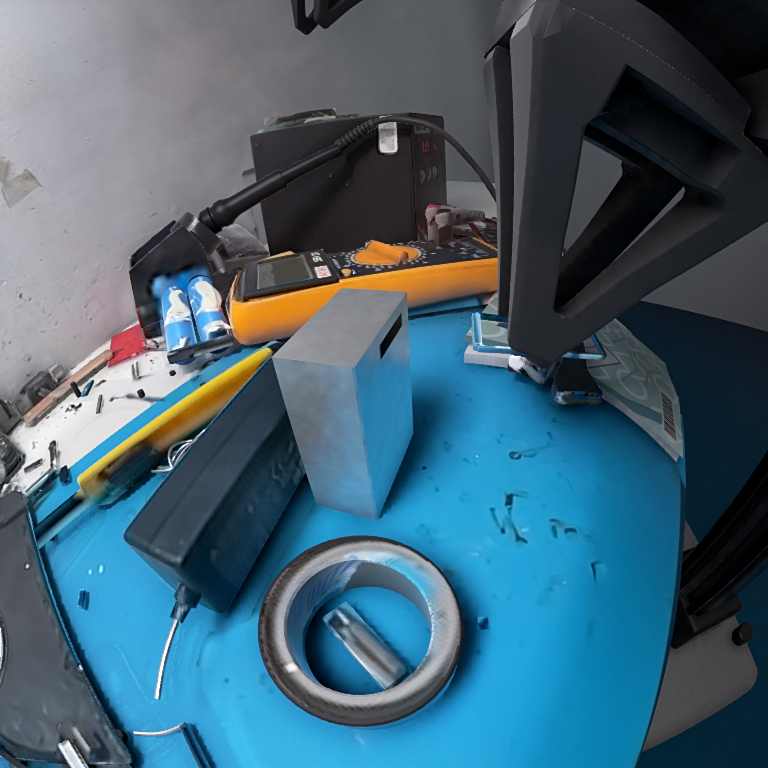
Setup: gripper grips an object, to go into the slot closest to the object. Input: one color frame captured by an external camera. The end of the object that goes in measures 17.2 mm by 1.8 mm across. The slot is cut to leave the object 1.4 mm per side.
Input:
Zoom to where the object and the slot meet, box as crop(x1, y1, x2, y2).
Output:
crop(290, 80, 700, 490)
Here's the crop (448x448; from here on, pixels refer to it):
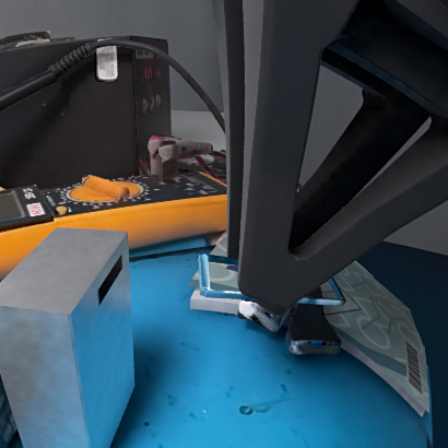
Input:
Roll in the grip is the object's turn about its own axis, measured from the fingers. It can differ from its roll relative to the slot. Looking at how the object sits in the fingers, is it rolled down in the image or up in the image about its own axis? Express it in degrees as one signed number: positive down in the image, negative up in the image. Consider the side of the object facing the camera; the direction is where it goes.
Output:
7.9
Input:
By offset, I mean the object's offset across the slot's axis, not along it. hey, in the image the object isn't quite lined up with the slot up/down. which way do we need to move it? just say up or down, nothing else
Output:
down
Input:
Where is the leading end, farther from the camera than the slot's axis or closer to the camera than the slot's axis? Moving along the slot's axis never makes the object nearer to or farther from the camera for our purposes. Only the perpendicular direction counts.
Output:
Closer
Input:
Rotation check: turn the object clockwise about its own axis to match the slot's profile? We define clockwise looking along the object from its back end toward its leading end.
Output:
Yes
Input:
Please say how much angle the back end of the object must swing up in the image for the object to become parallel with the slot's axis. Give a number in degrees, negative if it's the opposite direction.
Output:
1.5
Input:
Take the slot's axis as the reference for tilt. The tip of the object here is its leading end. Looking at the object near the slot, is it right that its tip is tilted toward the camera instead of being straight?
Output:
Yes
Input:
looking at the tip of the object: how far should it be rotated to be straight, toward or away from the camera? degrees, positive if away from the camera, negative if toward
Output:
+12.9°
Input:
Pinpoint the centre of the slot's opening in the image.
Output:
[111, 278]
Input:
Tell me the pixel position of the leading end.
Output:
[199, 273]
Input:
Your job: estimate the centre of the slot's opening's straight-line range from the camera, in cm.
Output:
11.8 cm
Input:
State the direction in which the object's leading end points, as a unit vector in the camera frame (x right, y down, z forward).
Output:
[-0.99, -0.13, 0.08]
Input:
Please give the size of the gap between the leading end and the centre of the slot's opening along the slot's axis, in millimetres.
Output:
24 mm
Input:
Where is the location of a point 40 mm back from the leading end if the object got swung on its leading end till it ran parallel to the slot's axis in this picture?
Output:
[352, 294]
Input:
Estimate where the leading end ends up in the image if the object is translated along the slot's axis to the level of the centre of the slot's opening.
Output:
[110, 264]
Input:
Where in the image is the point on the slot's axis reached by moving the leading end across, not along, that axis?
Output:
[198, 288]
